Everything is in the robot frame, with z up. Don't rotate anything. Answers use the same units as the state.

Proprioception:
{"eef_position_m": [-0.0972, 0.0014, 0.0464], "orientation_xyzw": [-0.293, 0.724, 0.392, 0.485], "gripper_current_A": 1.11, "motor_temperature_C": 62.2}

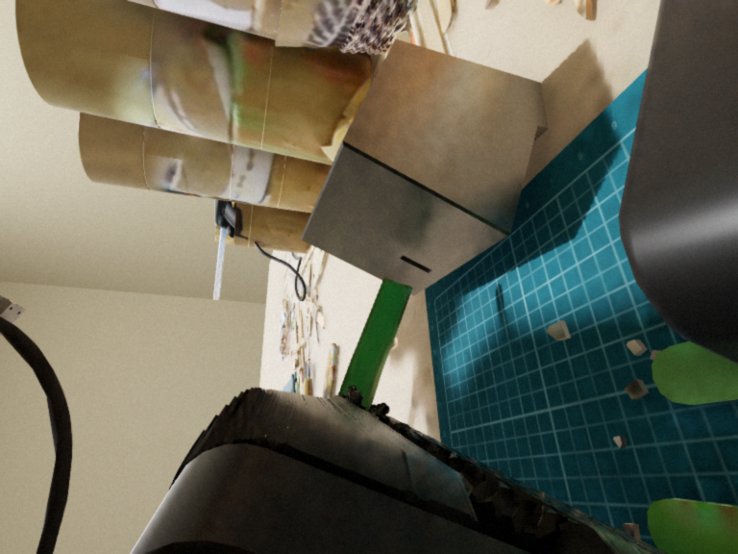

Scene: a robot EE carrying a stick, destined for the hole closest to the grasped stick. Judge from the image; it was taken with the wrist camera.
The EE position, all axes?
[-0.0972, 0.0014, 0.0464]
